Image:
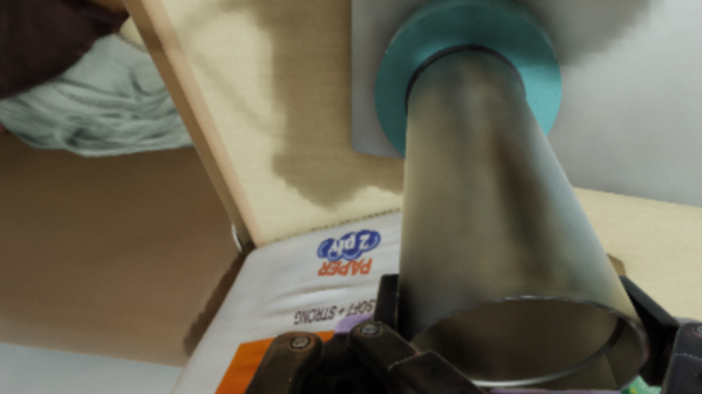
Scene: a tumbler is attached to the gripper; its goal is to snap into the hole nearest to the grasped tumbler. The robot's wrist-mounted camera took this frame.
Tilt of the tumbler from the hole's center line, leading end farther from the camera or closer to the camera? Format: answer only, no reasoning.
farther

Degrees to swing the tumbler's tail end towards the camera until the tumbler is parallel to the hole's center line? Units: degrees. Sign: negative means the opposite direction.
-3

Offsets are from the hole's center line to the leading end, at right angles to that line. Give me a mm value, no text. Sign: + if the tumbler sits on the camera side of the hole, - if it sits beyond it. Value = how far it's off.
4.3

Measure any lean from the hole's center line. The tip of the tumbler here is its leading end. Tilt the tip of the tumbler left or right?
Right

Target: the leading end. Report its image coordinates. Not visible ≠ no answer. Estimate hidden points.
(462, 106)

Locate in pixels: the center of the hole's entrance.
(463, 105)

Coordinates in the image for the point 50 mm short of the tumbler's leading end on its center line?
(470, 145)

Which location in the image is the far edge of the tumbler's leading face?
(458, 153)

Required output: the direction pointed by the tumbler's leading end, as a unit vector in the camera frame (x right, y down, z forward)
[0.03, -0.68, 0.73]

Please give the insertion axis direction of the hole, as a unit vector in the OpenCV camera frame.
[0.17, -0.71, 0.68]

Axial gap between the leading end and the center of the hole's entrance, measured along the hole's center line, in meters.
0.0091 m

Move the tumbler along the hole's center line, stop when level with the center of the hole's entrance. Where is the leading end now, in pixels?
(463, 99)
